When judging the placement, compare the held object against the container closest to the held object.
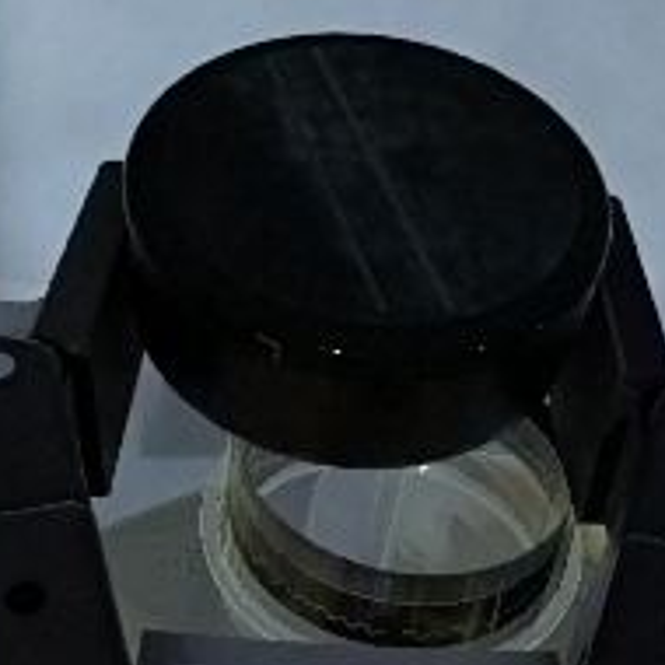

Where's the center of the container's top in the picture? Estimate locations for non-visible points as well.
(411, 442)
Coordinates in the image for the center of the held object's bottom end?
(354, 285)
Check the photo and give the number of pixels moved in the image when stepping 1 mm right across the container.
7.4
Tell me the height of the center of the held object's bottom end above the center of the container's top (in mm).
22.7
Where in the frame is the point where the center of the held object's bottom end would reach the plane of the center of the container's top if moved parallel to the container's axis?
(334, 421)
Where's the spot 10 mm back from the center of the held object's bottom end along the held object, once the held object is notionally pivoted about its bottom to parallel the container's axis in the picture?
(364, 215)
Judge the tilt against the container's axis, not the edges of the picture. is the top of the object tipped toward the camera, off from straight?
yes
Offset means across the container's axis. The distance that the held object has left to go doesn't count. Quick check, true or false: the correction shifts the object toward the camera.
True
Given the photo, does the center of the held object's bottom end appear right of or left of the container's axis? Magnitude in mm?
10.7 mm left
